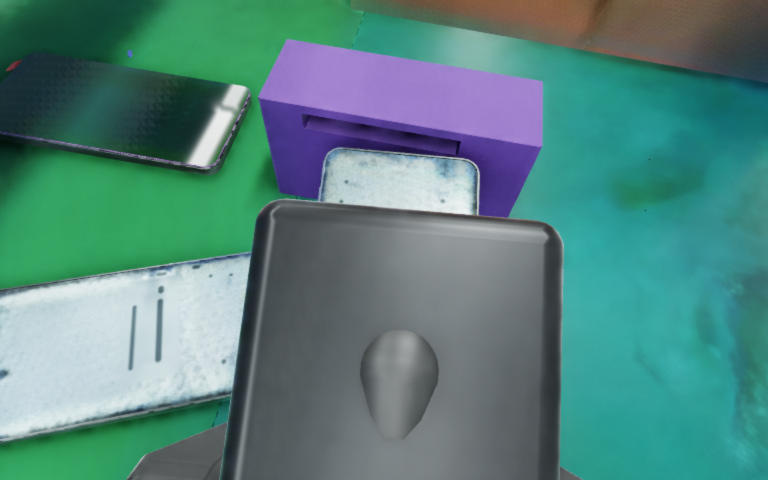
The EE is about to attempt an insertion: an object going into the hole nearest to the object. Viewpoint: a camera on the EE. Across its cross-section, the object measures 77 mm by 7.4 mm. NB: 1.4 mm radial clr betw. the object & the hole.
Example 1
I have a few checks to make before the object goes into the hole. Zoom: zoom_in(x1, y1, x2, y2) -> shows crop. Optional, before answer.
zoom_in(200, 0, 590, 390)
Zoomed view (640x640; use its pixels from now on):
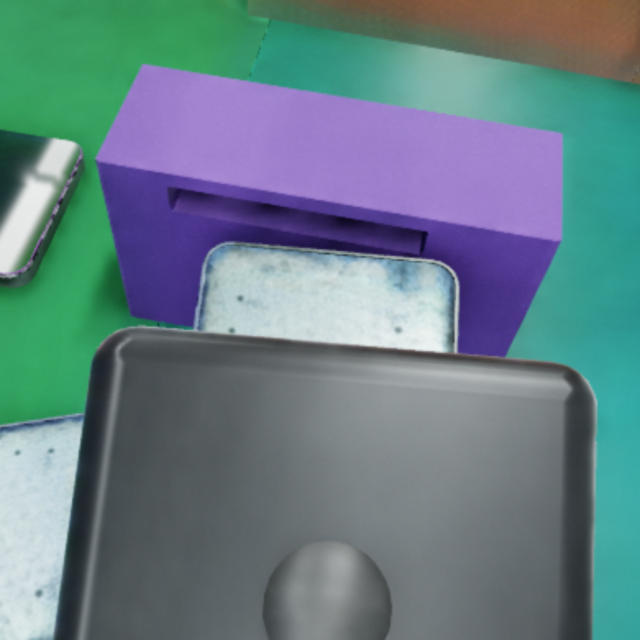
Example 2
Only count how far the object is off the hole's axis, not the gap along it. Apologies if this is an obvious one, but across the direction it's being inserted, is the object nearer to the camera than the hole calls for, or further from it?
further
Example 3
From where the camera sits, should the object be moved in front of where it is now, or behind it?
in front
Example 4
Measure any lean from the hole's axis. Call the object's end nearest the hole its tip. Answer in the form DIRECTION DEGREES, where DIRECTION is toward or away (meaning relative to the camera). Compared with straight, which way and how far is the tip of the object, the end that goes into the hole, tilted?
toward 13
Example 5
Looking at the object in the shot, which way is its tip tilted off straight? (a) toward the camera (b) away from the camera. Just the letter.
a
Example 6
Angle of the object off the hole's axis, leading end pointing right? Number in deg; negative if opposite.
-7
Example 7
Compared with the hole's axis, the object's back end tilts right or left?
Right
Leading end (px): (332, 256)
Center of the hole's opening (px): (295, 221)
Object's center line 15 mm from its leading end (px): (328, 300)
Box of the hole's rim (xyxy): [166, 186, 428, 255]
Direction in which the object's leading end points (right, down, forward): [0.09, -0.94, 0.33]
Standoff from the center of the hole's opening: 5.3 mm
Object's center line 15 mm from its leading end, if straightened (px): (324, 292)
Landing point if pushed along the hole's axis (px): (335, 243)
